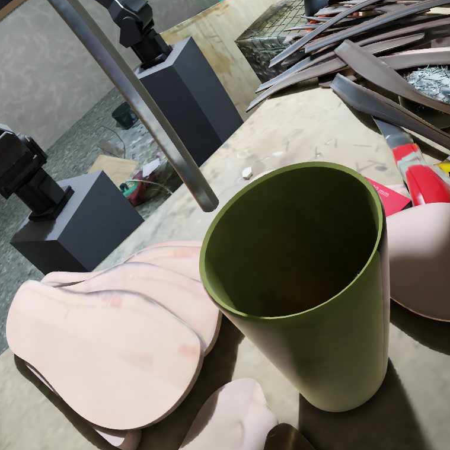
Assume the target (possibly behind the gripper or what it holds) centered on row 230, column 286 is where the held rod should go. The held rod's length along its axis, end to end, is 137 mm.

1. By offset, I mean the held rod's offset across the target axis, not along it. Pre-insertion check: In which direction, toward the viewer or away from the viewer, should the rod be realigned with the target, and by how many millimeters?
Away from the viewer, 2.8 mm
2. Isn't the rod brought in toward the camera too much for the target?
Yes
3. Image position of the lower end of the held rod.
(211, 207)
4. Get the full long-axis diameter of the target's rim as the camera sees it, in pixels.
190
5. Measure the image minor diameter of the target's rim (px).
137
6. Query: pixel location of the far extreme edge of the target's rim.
(254, 182)
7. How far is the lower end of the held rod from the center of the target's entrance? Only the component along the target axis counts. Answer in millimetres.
28.6 mm
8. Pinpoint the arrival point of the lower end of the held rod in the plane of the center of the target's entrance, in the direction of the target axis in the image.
(245, 260)
